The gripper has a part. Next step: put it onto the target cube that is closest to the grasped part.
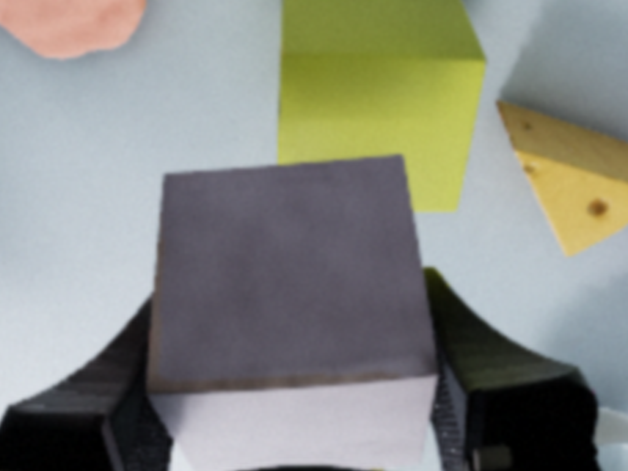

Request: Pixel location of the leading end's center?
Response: (292, 232)
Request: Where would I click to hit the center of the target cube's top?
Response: (377, 140)
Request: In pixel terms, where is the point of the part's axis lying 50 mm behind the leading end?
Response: (299, 401)
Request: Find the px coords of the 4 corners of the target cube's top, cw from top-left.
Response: (280, 53), (489, 58), (458, 214), (275, 212)
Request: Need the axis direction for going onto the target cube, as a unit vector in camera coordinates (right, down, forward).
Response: [0.02, -0.51, 0.86]
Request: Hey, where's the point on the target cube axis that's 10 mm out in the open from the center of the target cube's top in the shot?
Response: (380, 161)
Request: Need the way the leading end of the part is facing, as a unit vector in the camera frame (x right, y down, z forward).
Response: [-0.02, -0.67, 0.74]
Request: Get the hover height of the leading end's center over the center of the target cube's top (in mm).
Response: 33 mm
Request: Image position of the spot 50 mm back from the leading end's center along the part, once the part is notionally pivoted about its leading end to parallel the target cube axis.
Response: (292, 381)
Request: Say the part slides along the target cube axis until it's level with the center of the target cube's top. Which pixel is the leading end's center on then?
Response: (291, 158)
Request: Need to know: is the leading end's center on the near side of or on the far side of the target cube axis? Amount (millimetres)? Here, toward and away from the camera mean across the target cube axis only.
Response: Far side, 4 mm
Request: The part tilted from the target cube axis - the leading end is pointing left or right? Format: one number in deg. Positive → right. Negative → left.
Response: -1
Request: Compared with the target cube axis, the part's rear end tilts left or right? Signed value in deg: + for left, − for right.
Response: -1
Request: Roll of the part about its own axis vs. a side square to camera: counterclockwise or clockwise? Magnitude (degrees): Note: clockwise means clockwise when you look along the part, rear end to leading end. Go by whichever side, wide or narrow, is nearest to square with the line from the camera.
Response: Counterclockwise, 3 degrees
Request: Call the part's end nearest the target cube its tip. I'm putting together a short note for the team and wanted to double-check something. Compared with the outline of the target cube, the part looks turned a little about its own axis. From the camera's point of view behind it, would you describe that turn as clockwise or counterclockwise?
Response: Counterclockwise
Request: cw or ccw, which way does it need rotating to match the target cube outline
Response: cw
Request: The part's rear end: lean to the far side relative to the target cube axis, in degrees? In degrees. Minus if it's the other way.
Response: 11
